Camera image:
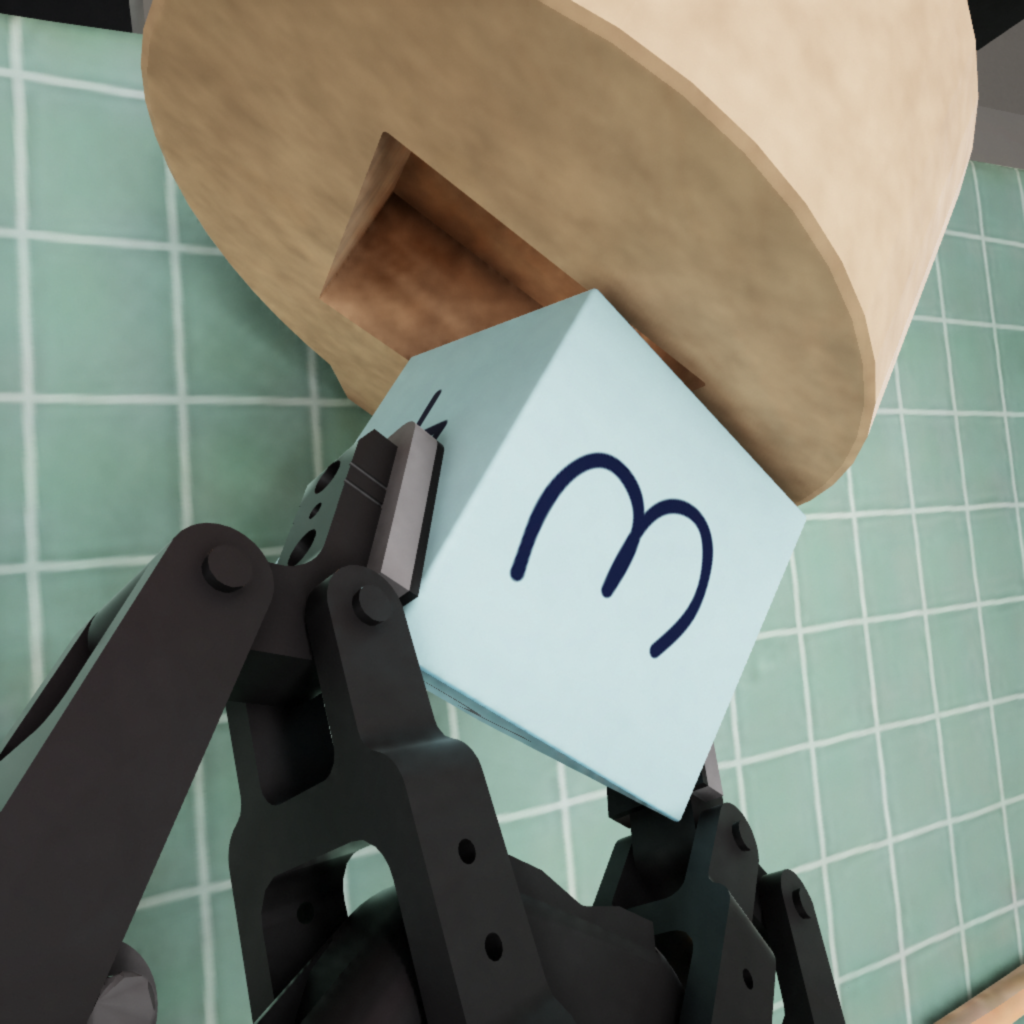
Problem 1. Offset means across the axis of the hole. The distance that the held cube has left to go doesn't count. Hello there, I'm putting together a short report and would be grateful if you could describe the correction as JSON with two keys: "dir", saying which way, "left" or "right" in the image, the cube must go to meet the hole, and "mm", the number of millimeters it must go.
{"dir": "left", "mm": 31}
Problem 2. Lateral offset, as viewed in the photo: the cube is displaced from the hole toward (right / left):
Right
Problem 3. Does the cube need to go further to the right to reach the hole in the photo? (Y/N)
N
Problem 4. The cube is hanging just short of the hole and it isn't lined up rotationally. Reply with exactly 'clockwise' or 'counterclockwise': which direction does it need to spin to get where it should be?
counterclockwise
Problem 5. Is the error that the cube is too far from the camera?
Yes
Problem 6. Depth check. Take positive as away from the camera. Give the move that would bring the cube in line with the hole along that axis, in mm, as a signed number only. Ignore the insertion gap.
-7
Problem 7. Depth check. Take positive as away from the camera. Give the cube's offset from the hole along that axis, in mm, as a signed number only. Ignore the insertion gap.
+7
